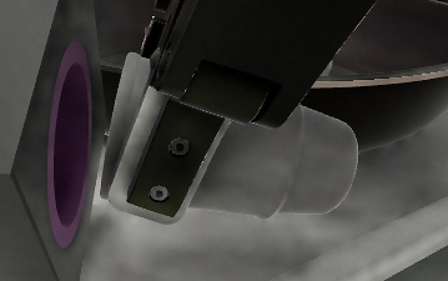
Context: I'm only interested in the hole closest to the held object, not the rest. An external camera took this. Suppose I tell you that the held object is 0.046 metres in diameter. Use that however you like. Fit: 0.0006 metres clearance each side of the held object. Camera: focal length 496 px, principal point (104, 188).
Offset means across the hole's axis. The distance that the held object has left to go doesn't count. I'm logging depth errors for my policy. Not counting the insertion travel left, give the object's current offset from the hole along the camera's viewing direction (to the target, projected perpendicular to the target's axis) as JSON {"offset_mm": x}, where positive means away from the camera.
{"offset_mm": 13.6}
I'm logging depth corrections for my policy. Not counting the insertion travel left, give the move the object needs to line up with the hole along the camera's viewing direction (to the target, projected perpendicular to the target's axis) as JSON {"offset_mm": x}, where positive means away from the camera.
{"offset_mm": -13.6}
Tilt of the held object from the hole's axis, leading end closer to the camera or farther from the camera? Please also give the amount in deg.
closer, 4°
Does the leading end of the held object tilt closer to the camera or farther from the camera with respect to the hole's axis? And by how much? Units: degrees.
closer, 4°
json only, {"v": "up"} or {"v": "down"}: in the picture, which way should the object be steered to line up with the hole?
{"v": "down"}
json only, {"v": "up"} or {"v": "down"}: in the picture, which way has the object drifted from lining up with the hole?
{"v": "up"}
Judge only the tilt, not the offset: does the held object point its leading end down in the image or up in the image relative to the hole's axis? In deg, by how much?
up, 7°
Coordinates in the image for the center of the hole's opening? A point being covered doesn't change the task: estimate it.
(73, 146)
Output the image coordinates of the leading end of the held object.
(115, 126)
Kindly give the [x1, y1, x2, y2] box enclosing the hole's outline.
[53, 62, 88, 227]
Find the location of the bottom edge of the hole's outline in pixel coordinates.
(69, 226)
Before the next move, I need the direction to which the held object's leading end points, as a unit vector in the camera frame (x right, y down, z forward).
[-0.98, -0.20, 0.05]
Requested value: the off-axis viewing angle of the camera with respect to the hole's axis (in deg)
78°
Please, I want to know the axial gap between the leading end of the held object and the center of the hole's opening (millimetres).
10.0 mm
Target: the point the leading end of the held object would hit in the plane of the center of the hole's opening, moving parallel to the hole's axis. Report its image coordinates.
(83, 124)
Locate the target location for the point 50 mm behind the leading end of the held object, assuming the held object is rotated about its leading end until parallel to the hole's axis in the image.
(280, 136)
